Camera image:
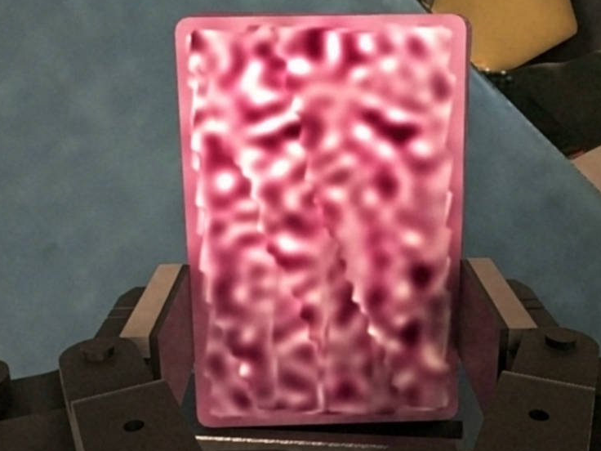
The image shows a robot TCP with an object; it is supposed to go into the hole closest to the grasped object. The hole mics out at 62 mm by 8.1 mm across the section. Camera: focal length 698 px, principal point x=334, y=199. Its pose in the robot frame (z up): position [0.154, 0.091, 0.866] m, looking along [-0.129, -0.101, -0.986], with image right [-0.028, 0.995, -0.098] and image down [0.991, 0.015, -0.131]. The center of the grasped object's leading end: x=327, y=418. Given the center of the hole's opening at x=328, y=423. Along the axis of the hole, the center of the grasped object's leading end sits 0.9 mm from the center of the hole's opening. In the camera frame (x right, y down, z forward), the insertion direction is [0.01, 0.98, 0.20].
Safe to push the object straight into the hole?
No. Turn the object 8° clockwise, as seen from its back end. Then push it straight in.

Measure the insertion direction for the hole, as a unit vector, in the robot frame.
[0.95, 0.00, -0.33]

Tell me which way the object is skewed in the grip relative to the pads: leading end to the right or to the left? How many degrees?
Left, 1°

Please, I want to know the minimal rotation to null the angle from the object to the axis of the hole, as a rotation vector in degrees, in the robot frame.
[0, 0, 0]

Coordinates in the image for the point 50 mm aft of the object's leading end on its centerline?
x=327, y=207

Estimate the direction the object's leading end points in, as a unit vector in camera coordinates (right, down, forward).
[0.00, 0.98, 0.19]

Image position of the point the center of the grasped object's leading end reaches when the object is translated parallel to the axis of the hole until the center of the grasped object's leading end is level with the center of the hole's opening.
x=327, y=422
